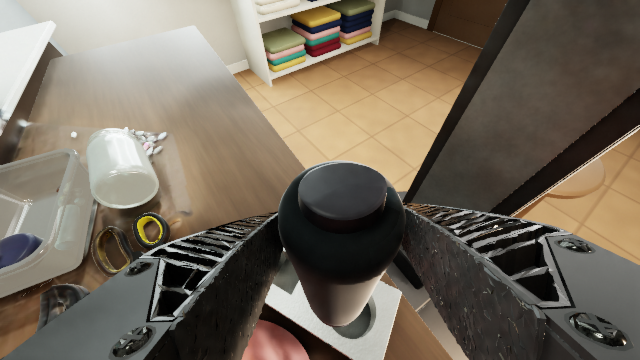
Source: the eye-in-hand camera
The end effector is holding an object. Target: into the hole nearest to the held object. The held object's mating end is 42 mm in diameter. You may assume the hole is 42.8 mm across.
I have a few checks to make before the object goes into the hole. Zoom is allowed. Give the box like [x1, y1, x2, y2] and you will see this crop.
[230, 150, 430, 350]
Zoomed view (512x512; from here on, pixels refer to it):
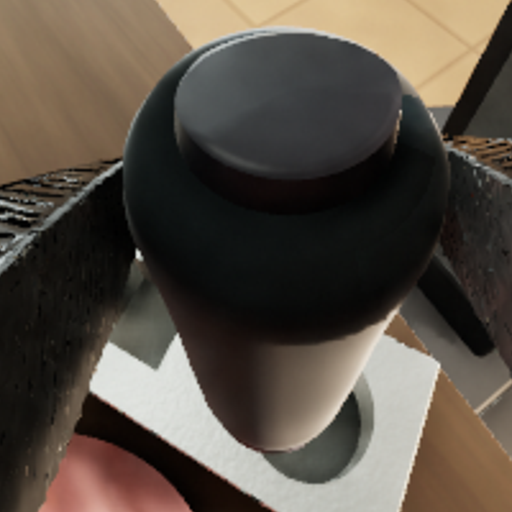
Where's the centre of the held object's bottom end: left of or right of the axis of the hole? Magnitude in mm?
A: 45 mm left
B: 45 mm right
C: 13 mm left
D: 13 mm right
C
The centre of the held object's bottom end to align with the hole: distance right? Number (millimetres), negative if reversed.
13
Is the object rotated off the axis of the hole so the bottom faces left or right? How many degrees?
1° right
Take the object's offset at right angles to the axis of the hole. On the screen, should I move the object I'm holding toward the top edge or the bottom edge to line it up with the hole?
bottom
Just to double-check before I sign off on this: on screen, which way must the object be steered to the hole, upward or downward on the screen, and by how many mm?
Downward, 3 mm
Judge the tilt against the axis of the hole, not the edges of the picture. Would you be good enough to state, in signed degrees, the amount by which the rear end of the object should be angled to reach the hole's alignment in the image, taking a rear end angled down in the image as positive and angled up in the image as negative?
+7°
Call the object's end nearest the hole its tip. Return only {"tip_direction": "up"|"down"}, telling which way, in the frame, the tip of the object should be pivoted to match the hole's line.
{"tip_direction": "up"}
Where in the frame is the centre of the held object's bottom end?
(271, 382)
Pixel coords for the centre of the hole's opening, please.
(309, 405)
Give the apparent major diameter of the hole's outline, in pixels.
149
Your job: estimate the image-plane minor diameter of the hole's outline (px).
127
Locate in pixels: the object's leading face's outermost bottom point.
(274, 455)
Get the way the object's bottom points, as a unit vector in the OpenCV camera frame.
[0.04, 0.69, 0.73]
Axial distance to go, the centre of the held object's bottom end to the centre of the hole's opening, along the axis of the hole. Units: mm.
Unclear when looking along the axis: probably 6 to 29 mm. A side view would settle it.
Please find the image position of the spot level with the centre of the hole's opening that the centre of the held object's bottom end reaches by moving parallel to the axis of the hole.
(268, 394)
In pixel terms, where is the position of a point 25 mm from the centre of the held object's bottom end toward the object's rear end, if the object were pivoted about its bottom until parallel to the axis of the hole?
(273, 366)
